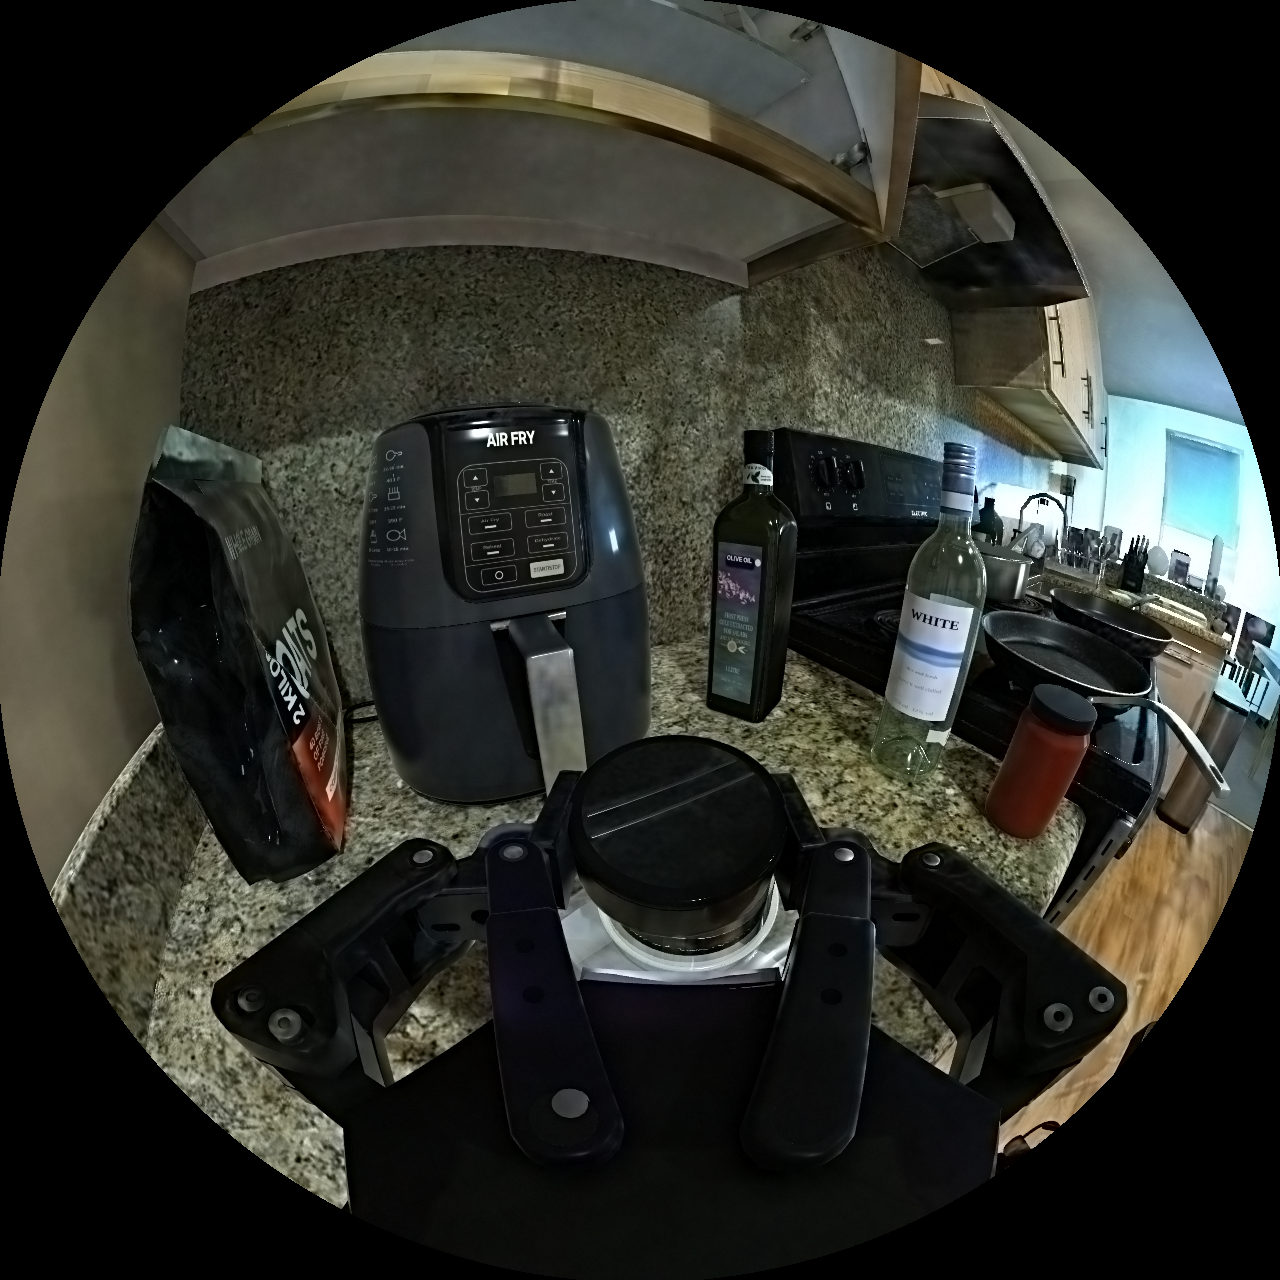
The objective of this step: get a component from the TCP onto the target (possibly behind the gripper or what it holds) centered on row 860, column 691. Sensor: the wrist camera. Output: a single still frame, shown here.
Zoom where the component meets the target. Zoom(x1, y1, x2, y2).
zoom(450, 670, 850, 1070)
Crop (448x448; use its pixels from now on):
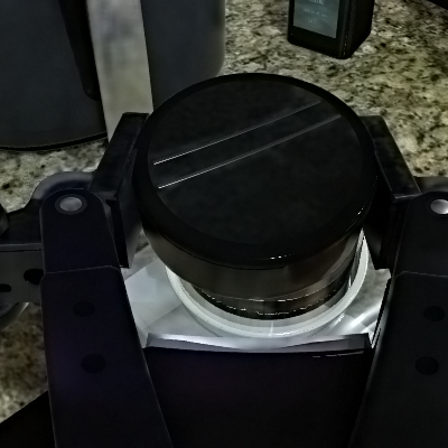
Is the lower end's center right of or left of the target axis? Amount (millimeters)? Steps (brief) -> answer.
Lower end at (252, 200), target at (270, 213)
Gap along the axis ≈ 5.4 mm
Pushed straight on, it lands at (251, 213)
Its miss has a component of 18.6 px left
Scale that way ≈ 3.98 px/mm
Offset = 18.6 / 3.98 = 4.7 mm
Answer: 4.7 mm left
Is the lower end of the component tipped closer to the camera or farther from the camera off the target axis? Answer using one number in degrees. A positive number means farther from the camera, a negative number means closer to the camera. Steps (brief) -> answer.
If it were straight, the component would be seen about 41° from end-on
It's seen about 34° from end-on
Its tail end leans 41 - 34 = 7° closer to the camera, so its lower end points farther from the camera
Answer: +7
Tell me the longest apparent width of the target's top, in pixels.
193
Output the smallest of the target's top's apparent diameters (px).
143
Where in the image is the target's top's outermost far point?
(273, 149)
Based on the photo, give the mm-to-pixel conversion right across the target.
4.0
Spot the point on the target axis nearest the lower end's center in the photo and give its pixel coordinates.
(271, 199)
